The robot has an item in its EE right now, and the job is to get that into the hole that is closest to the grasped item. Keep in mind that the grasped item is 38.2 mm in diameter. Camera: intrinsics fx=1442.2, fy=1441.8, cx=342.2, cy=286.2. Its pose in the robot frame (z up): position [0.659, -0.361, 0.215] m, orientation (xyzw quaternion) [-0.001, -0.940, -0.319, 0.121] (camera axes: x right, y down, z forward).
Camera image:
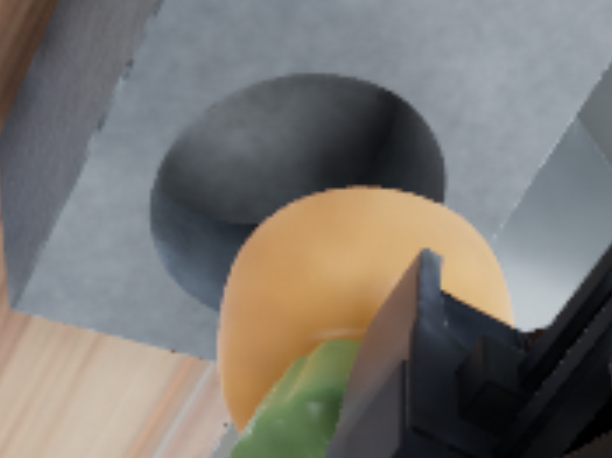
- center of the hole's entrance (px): [300, 204]
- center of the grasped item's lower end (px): [365, 304]
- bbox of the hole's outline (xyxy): [150, 74, 446, 323]
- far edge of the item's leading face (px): [401, 413]
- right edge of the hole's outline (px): [442, 150]
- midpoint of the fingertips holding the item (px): [375, 419]
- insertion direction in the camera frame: [-0.23, -0.60, 0.77]
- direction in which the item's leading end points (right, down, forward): [0.01, -0.52, 0.85]
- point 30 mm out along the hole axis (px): [349, 334]
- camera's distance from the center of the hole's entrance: 20.9 cm
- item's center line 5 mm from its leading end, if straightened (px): [375, 327]
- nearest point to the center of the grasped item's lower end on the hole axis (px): [335, 297]
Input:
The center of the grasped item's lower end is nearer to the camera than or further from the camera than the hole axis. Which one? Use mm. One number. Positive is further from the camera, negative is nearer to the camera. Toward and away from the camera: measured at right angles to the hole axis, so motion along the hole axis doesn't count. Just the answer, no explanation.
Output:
3
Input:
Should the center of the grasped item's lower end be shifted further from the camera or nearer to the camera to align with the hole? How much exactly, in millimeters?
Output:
3 mm nearer
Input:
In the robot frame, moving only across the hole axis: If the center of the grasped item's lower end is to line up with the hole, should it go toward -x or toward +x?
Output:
+x
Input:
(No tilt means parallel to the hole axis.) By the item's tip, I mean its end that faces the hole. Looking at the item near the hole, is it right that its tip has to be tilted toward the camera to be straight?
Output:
Yes
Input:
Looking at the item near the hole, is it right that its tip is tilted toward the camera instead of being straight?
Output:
No
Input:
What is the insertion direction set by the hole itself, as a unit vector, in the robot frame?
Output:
[0.00, 0.00, -1.00]
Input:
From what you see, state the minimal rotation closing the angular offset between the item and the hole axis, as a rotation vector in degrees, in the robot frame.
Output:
[-5, -14, 0]
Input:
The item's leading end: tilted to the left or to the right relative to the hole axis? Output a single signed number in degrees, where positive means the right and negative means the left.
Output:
11
